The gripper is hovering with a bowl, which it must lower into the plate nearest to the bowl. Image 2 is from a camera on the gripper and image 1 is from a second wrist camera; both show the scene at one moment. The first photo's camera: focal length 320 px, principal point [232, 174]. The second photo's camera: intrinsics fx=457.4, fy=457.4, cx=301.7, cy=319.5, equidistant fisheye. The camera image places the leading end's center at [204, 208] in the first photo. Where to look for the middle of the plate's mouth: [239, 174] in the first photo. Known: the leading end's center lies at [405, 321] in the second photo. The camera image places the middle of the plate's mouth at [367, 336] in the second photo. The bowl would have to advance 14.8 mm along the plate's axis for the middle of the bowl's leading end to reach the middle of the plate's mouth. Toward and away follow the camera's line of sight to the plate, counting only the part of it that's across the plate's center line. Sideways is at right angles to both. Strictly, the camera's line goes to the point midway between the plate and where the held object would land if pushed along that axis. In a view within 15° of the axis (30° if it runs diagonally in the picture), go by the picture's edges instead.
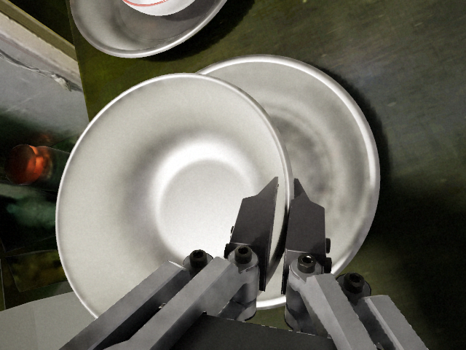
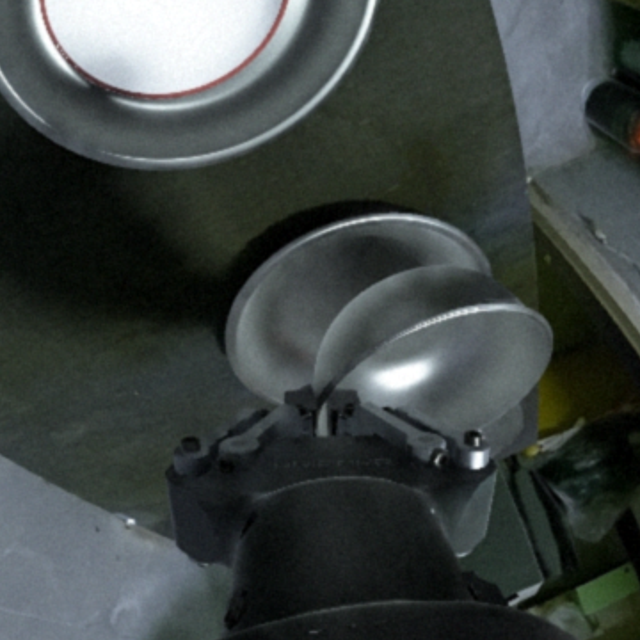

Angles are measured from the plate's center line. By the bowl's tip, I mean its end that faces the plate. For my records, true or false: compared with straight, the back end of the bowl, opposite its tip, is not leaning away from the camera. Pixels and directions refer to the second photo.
False

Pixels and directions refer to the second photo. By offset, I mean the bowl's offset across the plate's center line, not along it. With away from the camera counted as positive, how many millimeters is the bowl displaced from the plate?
-17.3 mm

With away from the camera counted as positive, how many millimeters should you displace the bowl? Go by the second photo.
17.3 mm

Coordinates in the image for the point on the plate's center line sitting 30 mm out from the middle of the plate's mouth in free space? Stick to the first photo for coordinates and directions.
[223, 166]

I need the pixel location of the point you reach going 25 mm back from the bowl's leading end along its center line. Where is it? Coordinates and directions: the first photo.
[184, 203]

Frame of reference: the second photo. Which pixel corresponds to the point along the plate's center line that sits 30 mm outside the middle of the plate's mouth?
[381, 375]

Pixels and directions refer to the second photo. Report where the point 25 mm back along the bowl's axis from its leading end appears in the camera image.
[421, 357]

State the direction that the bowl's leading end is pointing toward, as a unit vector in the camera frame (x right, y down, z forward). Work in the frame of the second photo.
[-0.19, -0.72, 0.66]

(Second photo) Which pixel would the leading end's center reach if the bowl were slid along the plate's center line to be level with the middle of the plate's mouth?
[397, 303]

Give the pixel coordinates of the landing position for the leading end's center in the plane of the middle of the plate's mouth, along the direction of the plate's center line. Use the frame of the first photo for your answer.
[213, 209]

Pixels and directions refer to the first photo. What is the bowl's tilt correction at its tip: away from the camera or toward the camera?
The tip needs 3° away from the camera.

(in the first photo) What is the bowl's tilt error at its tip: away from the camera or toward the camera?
The tip is off by 3° toward the camera.
